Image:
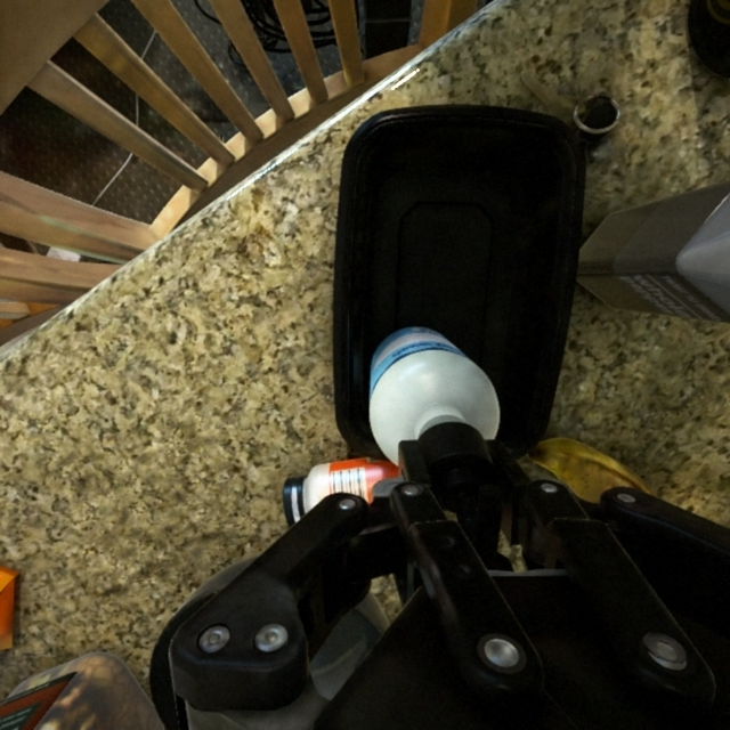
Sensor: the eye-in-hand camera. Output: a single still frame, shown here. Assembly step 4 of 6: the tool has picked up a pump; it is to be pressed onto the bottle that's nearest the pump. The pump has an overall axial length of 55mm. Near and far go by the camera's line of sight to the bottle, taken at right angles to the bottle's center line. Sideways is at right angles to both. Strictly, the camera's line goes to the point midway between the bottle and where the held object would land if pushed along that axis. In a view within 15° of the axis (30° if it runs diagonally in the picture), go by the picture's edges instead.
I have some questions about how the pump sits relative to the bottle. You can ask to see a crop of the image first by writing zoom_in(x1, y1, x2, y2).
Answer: zoom_in(360, 350, 590, 580)
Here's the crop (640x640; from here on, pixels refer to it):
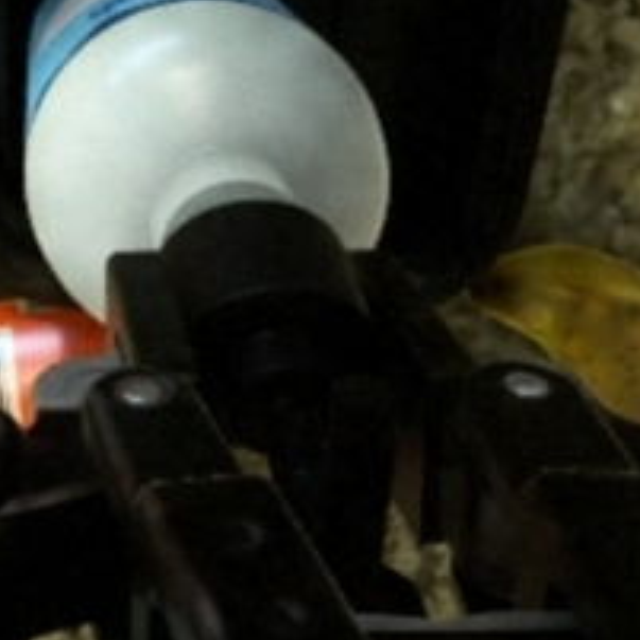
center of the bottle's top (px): (237, 254)
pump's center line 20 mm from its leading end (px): (277, 381)
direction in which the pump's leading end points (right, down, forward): [-0.01, -0.48, 0.88]
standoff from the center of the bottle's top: 17.2 mm
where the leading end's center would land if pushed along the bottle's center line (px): (227, 232)

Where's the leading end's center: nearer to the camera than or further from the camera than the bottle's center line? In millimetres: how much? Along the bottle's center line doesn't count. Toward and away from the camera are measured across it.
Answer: nearer, 3.9 mm

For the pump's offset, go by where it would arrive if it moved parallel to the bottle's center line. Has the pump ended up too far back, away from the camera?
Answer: No

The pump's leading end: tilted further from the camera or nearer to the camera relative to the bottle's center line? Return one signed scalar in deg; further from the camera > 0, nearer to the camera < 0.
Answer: -16

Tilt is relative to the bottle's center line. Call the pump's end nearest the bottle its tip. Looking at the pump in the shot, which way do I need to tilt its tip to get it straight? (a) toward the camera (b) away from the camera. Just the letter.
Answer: b
